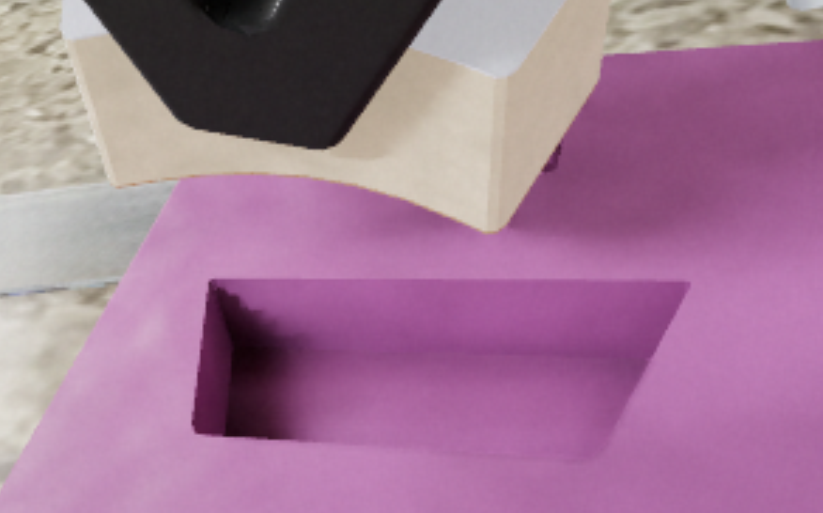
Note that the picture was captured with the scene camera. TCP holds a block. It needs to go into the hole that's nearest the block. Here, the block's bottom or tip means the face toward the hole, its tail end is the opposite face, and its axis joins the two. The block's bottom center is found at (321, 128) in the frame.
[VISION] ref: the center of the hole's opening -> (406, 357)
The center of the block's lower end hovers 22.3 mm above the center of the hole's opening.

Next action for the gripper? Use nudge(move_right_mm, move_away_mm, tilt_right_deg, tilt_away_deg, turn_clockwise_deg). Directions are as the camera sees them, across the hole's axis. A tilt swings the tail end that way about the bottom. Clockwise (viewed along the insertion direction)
nudge(2.9, -9.2, -6, 14, 0)
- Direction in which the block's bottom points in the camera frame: [0.14, 0.57, 0.81]
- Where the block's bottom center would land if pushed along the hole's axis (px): (365, 306)
